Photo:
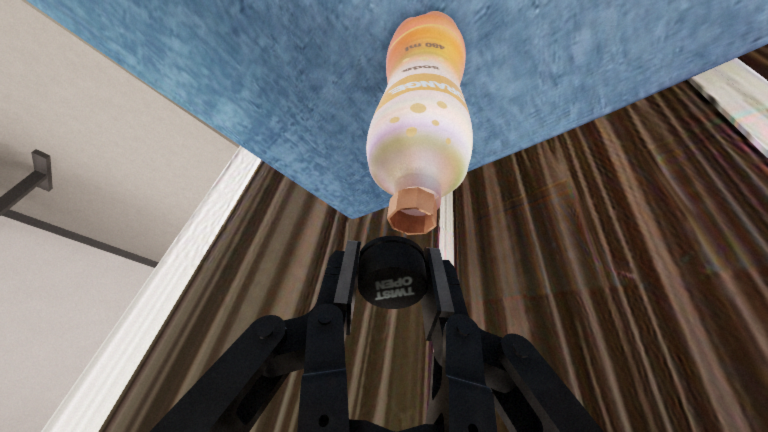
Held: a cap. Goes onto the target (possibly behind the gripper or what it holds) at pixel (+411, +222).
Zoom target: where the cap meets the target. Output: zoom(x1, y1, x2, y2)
zoom(330, 180, 460, 310)
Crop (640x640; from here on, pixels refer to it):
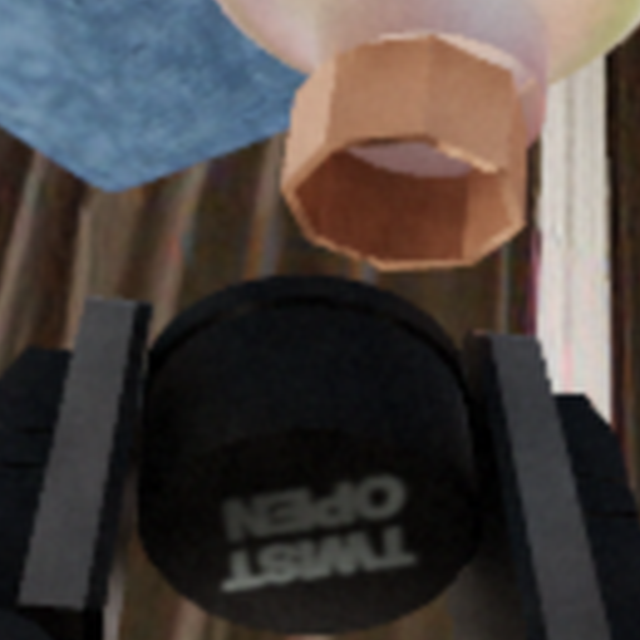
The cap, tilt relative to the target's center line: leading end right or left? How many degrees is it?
Left, 7°
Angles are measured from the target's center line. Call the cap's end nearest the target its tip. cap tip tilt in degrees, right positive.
-7
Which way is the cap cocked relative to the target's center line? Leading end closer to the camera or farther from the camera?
Farther
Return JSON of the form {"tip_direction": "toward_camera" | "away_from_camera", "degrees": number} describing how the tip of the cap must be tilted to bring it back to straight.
{"tip_direction": "toward_camera", "degrees": 19}
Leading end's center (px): (303, 398)
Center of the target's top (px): (401, 207)
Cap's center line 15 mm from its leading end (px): (304, 520)
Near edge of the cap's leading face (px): (308, 273)
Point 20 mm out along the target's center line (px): (385, 368)
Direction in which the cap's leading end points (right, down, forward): [0.02, -0.60, 0.80]
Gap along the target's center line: 25.2 mm
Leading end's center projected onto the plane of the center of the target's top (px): (332, 192)
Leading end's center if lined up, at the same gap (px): (380, 414)
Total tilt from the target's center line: 20°
